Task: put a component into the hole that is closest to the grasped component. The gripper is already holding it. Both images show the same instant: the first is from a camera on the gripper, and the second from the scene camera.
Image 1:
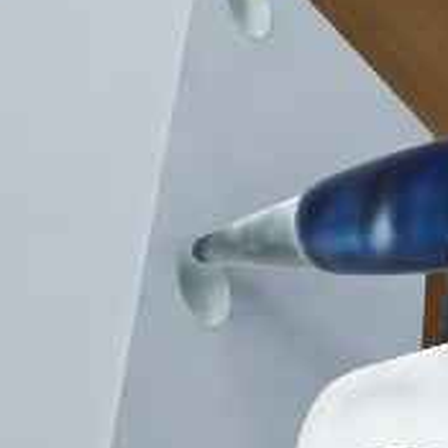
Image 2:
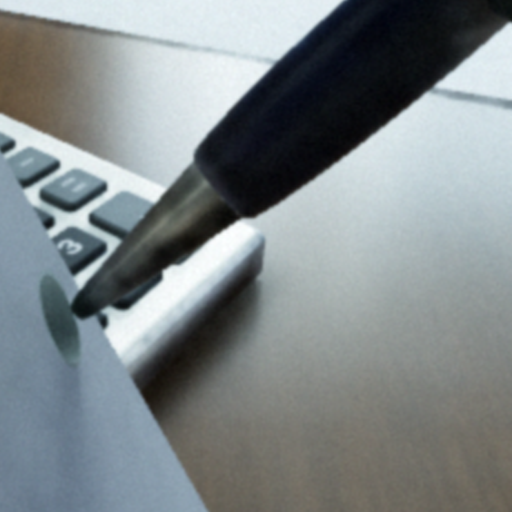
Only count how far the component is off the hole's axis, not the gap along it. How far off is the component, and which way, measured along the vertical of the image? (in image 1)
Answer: 2.8 mm toward the top
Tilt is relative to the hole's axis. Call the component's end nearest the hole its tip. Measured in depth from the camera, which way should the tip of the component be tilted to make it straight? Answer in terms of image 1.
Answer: Toward the camera
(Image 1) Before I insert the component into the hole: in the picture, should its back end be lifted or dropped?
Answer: Lifted
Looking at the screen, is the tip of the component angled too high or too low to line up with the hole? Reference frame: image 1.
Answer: Too high
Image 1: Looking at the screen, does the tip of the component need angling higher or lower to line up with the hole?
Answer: Lower
